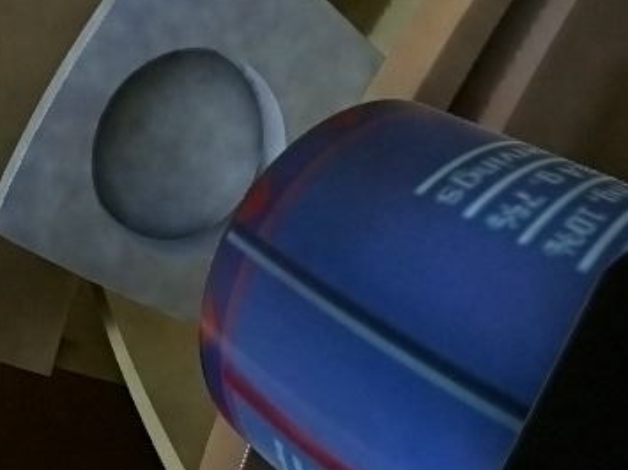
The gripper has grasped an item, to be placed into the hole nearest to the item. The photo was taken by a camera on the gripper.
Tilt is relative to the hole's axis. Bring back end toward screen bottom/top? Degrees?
Toward screen top, 11°

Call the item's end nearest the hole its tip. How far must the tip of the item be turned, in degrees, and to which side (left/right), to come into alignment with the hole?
10 degrees, right
